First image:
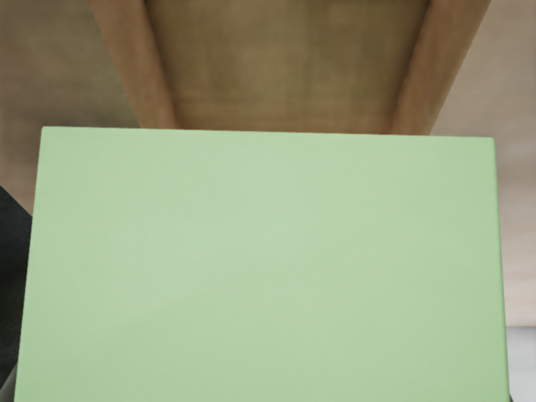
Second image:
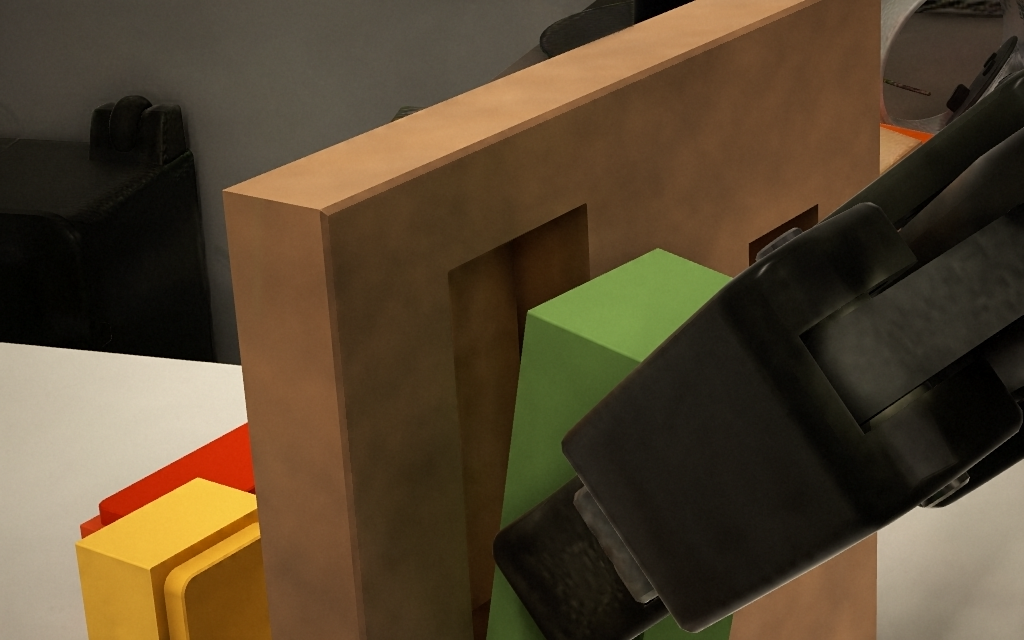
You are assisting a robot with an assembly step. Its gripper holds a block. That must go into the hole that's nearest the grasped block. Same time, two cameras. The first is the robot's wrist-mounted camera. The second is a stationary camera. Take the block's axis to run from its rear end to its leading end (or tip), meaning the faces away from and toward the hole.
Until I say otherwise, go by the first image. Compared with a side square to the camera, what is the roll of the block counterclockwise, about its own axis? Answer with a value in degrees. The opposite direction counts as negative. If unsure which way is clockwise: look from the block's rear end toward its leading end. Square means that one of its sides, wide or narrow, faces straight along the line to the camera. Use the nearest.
0
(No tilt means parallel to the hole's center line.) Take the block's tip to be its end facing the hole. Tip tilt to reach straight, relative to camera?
10° away from the camera.
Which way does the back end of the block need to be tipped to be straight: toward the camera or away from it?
The back end needs to be tipped toward the camera.
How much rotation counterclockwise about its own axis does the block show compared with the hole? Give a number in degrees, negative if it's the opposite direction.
-2
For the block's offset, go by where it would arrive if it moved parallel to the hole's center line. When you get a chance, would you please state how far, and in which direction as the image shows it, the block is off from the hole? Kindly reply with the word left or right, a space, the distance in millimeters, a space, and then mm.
left 2.4 mm
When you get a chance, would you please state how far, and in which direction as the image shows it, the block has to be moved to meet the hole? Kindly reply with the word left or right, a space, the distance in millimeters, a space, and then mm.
right 2.4 mm
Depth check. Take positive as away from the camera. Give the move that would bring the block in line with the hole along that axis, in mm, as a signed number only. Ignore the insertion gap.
-2.3
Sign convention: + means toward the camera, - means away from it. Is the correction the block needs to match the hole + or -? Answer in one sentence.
The correction is +.
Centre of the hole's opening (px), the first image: [285, 147]
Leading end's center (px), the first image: [264, 216]
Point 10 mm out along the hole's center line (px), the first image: [284, 225]
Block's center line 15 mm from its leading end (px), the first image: [261, 345]
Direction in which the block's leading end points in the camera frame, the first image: [0.02, -0.98, 0.21]
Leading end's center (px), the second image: [567, 475]
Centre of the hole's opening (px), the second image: [532, 443]
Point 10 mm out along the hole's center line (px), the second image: [587, 458]
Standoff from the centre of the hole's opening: 8.0 mm
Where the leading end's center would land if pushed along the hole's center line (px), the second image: [523, 463]
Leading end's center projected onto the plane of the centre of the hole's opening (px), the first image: [265, 156]
